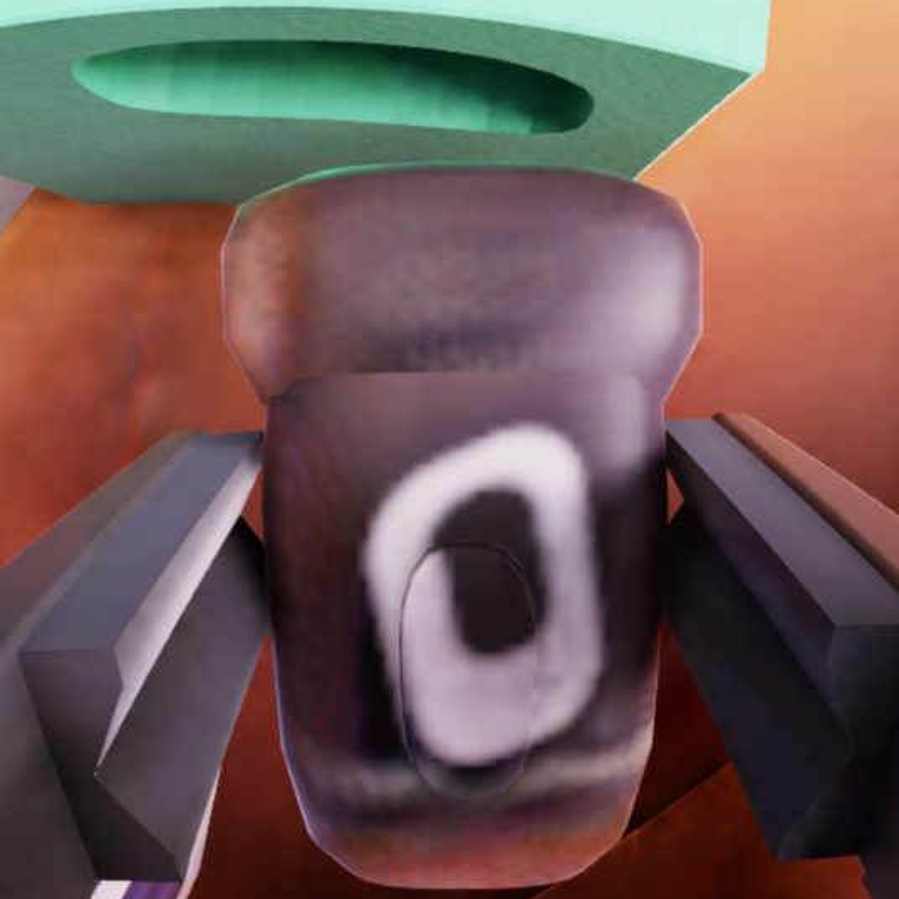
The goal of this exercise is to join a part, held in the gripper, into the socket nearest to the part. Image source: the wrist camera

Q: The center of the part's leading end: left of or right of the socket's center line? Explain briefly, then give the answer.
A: Leading end at (460, 179), socket at (329, 85)
Gap along the axis ≈ 9.0 mm
Pushed straight in, it lands at (470, 109)
Its miss has a component of 143.2 px right
Scale that way ≈ 8.85 px/mm
Offset = 143.2 / 8.85 = 16.2 mm
Answer: Right

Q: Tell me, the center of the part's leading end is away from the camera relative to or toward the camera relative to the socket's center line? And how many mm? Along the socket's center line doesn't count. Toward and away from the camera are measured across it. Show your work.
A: Leading end at (460, 179), socket at (329, 85)
Gap along the axis ≈ 9.0 mm
Pushed straight in, it lands at (470, 109)
Its miss has a component of 8.0 px away from the camera
Scale that way ≈ 2.43 px/mm
Offset = 8.0 / 2.43 = 3.3 mm
Answer: Away, 3.3 mm

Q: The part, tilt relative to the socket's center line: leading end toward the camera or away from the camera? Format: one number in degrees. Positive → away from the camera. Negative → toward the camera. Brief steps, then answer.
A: If it were straight, the part would be seen about 78° from end-on
It's seen about 77° from end-on
Its rear end leans 78 - 77 = 1° toward the camera, so its leading end points away from the camera
Answer: 1

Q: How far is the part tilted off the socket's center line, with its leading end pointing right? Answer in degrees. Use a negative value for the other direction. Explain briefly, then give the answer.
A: Leading end at (460, 179)
50 mm back along its center line: (465, 591)
If it were straight, that would be at (410, 586)
The difference has a component of 54.5 px right
At about 8.06 px/mm, that's 54.5 / 8.06 = 6.8 mm
Its rear end leans asin(6.8 / 50) = 8° that way, so its leading end points left
Answer: -8
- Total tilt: 8 deg
